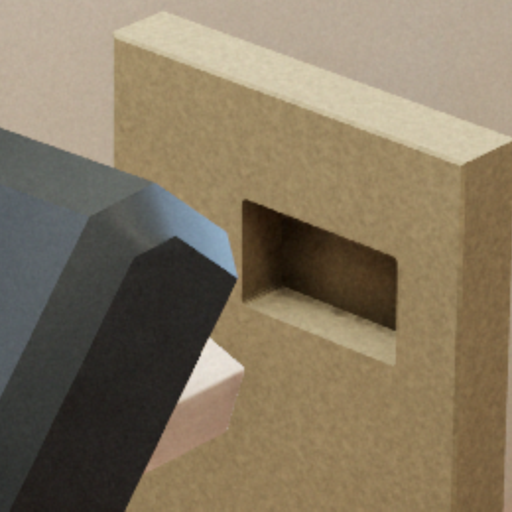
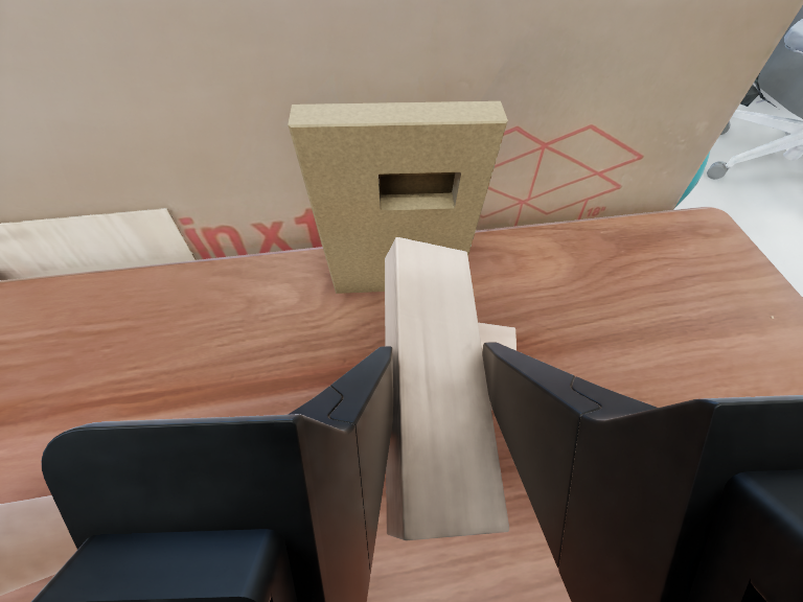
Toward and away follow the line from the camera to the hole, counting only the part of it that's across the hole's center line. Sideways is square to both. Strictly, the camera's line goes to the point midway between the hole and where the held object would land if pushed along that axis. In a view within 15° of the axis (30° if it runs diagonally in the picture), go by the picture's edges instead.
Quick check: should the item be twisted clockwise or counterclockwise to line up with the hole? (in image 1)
counterclockwise
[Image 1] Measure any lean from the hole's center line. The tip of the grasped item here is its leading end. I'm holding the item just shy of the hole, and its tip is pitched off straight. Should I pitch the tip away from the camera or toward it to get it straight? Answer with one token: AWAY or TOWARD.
AWAY
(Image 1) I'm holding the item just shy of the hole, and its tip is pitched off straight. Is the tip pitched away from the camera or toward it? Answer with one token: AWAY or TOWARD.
TOWARD
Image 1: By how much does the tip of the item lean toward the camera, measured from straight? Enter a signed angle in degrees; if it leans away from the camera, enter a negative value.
2.2°
